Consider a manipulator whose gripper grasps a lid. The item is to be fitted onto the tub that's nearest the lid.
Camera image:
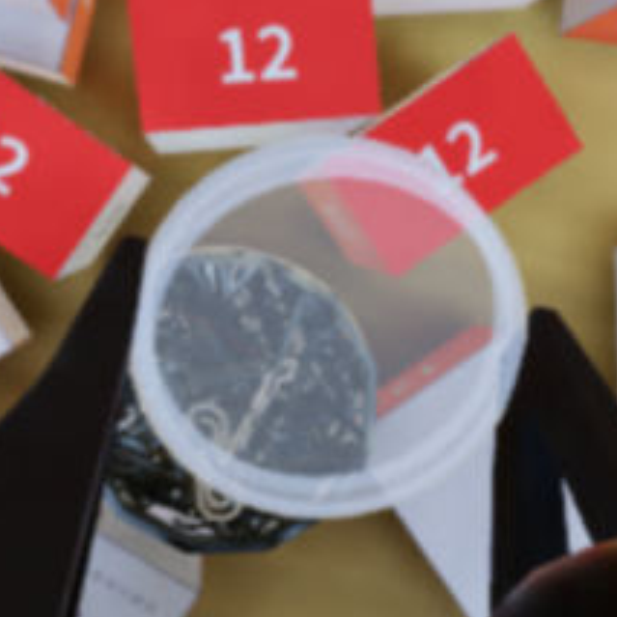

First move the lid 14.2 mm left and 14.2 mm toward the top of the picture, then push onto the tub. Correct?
No. That move goes the wrong way. Swing the lid's tail end 16 degrees toward the top of the picture, pivoting on its leading end. Shift the lid 14.2 mm left and 14.2 mm toward the bottom of the picture. Then push it straight on.
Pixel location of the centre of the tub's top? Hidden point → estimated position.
(227, 407)
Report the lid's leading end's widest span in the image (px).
384
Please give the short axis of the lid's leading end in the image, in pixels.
353
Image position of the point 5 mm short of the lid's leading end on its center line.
(330, 339)
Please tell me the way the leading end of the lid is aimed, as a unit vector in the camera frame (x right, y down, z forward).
[-0.13, -0.40, 0.91]
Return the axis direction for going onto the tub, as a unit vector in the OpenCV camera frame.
[-0.13, -0.13, 0.98]
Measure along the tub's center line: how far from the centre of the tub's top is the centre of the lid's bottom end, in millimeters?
Hard to tell from nearly end-on: roughly 12 to 31 mm. A look from the side would help.
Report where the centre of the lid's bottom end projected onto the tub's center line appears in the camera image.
(229, 425)
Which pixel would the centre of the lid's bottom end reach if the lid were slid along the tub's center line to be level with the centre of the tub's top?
(315, 316)
